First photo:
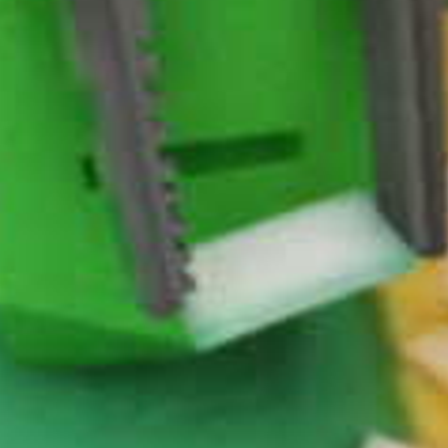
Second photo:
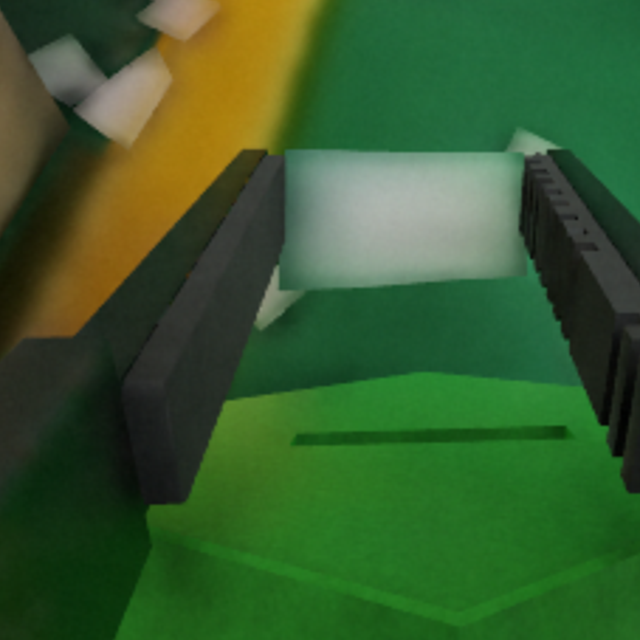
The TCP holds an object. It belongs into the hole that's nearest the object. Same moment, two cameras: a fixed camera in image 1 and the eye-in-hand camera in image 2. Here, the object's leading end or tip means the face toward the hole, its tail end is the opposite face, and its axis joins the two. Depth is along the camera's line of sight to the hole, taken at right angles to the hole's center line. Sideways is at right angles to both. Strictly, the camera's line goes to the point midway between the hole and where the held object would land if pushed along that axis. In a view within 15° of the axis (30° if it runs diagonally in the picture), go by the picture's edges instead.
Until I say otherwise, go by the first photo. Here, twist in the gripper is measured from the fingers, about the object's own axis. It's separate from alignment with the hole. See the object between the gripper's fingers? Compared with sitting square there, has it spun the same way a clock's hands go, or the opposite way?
It has spun the opposite way to a clock's hands, by 9.0°.
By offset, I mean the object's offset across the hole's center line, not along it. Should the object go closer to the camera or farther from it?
Closer
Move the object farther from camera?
No
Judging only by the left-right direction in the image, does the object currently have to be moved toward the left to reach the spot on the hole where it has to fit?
Yes
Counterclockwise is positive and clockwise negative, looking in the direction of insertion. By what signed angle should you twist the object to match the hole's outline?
-9.4°
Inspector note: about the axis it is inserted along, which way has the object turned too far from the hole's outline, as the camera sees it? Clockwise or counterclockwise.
counterclockwise
